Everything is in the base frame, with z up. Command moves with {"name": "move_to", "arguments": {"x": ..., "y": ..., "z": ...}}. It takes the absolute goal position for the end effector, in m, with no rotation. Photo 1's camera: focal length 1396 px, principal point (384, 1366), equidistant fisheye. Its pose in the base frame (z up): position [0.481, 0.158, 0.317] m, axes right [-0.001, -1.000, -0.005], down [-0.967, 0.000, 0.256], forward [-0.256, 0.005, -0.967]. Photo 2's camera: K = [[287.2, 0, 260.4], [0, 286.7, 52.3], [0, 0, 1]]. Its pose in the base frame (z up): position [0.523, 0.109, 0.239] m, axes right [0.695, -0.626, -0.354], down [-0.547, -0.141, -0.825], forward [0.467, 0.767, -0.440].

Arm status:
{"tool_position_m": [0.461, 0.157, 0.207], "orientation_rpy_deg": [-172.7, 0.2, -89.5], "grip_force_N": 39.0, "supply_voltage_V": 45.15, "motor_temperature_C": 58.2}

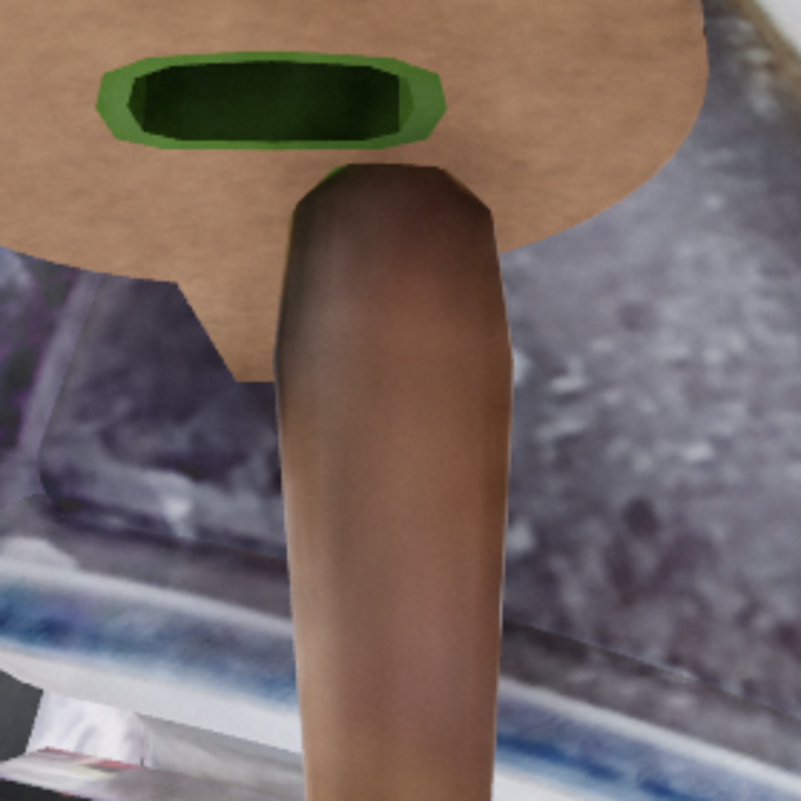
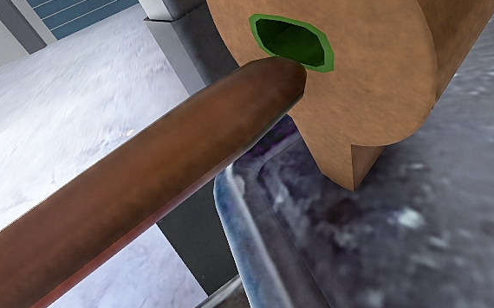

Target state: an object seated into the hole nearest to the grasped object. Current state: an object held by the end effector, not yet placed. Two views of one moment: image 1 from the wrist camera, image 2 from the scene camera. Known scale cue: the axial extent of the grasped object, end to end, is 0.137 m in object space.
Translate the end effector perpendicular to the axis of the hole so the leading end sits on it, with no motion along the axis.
{"name": "move_to", "arguments": {"x": 0.461, "y": 0.168, "z": 0.206}}
